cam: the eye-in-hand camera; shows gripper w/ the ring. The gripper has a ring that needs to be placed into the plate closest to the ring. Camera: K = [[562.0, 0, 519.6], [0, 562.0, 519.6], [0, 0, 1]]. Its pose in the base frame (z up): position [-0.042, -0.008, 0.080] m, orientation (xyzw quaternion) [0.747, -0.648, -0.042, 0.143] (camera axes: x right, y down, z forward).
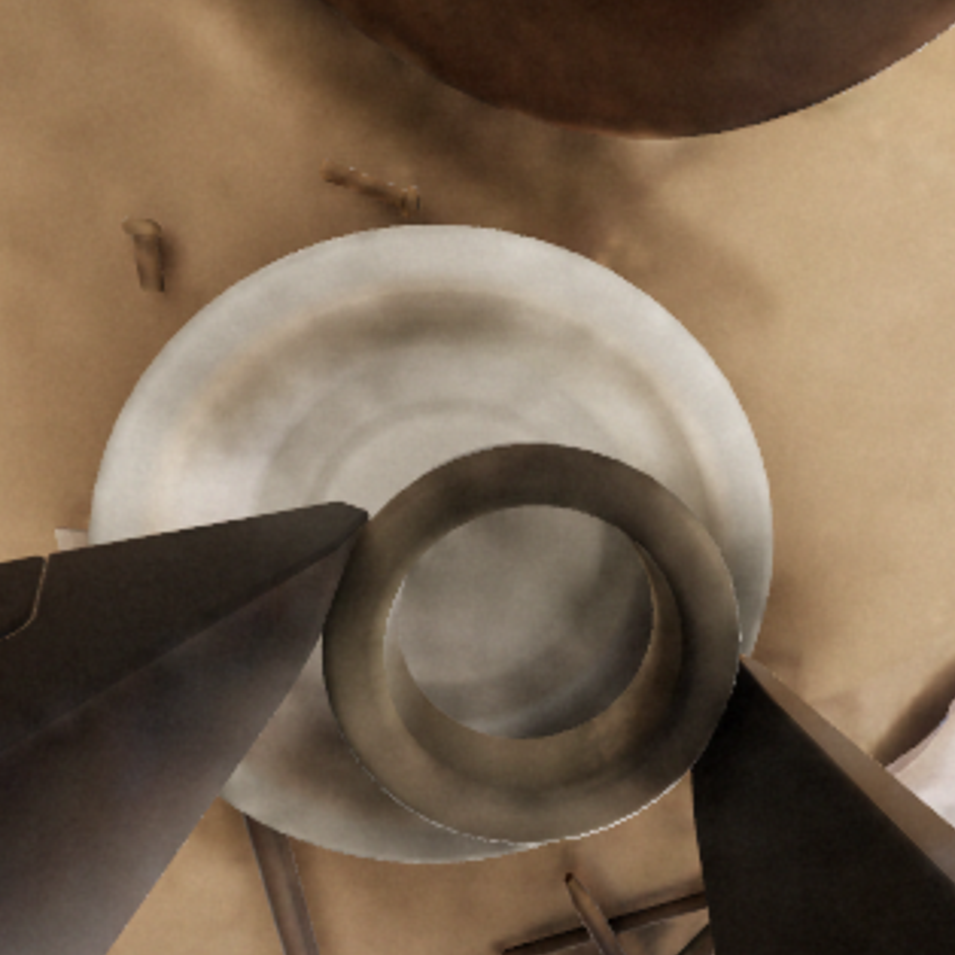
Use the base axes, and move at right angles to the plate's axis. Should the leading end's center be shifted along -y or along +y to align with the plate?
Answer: +y
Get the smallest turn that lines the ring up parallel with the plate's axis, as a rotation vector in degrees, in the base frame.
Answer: [4, -6, 0]
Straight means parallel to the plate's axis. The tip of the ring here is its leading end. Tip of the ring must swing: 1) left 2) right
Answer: 1
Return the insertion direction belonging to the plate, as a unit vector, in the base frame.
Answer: [0.00, 0.00, -1.00]
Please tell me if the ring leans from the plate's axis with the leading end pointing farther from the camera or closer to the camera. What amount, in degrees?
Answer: 7° farther
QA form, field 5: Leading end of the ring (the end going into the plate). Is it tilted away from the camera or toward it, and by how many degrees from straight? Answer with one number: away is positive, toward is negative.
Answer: 7°
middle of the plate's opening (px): (457, 594)
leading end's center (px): (527, 618)
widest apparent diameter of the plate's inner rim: 642 px
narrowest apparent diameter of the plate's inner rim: 592 px
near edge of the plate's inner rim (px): (392, 254)
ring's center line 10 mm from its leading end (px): (533, 646)
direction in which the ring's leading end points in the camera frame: [-0.06, -0.16, 0.98]
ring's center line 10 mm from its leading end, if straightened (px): (538, 654)
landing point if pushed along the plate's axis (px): (518, 590)
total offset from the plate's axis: 9.6 mm
